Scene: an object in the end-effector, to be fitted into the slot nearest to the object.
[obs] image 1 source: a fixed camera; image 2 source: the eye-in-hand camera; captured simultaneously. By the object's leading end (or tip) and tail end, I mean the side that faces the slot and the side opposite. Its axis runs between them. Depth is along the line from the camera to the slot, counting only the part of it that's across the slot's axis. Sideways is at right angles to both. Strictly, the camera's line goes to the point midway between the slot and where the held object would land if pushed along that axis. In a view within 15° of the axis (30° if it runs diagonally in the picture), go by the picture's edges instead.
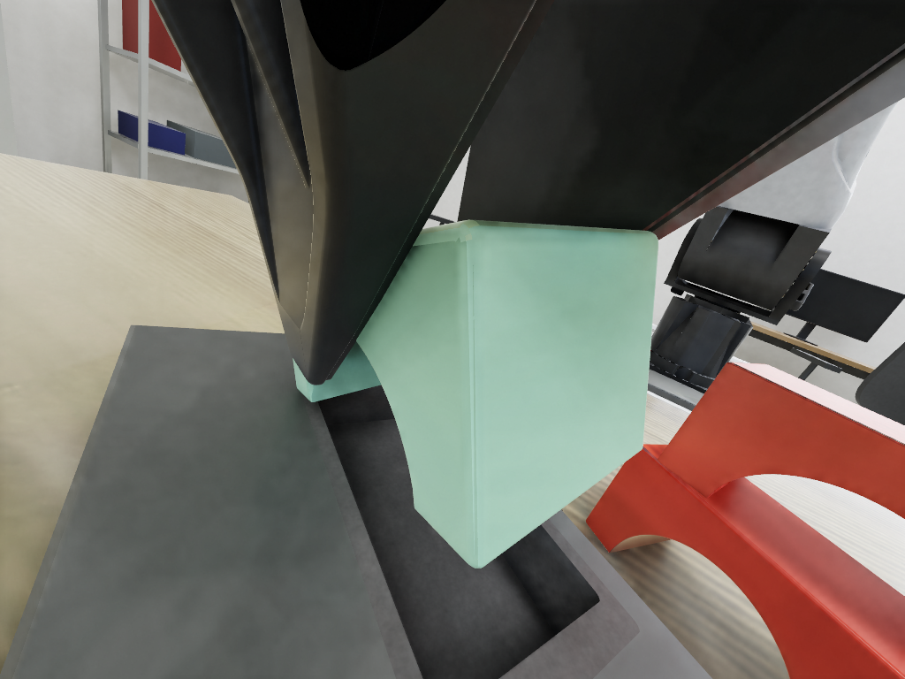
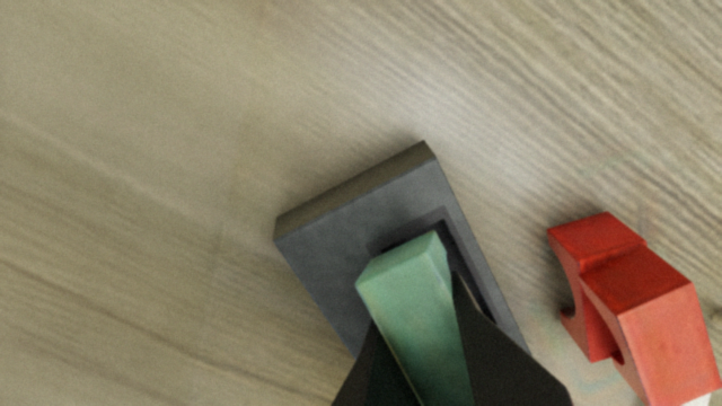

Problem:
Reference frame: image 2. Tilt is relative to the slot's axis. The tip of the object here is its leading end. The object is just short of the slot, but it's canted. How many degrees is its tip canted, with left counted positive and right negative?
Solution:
-14°

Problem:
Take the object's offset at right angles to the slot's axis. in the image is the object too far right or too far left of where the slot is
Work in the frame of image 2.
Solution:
too far left

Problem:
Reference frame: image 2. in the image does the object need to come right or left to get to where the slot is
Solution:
right

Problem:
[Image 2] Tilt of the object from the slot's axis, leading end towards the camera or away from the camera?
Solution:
Away

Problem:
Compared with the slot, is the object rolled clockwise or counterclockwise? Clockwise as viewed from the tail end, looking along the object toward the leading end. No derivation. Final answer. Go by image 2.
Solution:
Counterclockwise
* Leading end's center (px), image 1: (427, 412)
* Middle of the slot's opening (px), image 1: (427, 470)
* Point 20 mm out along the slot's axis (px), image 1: (461, 383)
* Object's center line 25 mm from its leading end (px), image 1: (419, 269)
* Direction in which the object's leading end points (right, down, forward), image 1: [0.04, 0.98, 0.21]
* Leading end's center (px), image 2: (437, 309)
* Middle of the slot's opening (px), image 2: (439, 290)
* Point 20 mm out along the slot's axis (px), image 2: (451, 319)
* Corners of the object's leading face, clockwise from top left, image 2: (370, 259), (434, 228), (506, 360), (440, 384)
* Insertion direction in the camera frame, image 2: [-0.09, -0.40, 0.91]
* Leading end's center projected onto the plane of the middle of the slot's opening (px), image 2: (430, 291)
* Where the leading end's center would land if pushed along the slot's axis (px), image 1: (407, 466)
